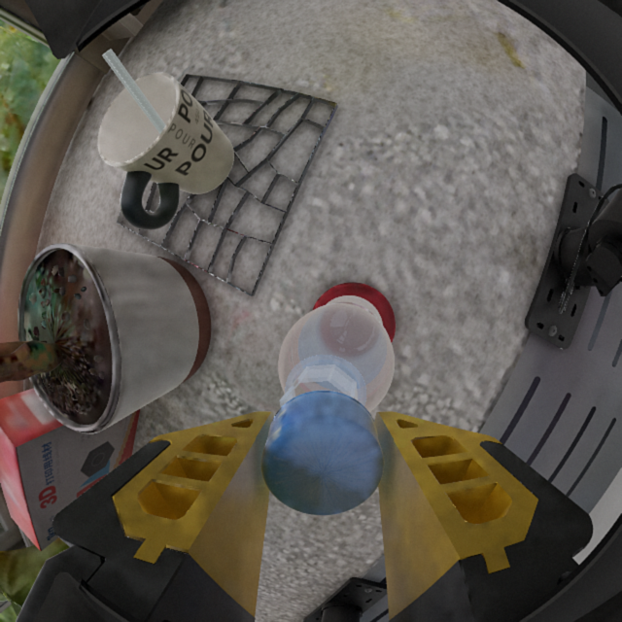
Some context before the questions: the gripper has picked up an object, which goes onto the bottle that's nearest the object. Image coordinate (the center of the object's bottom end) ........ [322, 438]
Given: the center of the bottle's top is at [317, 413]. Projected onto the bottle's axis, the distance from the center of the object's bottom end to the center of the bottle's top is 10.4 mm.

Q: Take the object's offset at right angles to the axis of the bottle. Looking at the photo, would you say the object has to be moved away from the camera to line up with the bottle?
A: No
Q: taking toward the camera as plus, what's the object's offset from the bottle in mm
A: -3 mm
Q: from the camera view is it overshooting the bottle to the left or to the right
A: to the right
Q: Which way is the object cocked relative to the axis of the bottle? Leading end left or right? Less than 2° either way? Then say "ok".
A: left
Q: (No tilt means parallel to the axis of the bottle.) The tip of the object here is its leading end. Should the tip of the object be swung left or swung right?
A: It should be swung right.
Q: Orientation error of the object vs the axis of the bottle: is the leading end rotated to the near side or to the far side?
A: far side
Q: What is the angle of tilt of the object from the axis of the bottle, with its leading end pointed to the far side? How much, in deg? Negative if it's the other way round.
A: 3
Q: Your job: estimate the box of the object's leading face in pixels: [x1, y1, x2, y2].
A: [269, 388, 376, 481]
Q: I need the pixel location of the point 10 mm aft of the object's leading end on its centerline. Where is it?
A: [322, 455]
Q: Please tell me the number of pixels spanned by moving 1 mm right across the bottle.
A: 3.0
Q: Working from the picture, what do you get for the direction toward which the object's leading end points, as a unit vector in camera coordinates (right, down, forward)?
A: [0.04, -0.07, 1.00]
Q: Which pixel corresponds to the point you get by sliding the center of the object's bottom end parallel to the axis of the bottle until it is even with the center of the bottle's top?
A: [327, 424]
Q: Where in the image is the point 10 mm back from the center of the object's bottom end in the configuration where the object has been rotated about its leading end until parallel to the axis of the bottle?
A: [317, 455]
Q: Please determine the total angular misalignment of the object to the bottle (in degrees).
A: 8
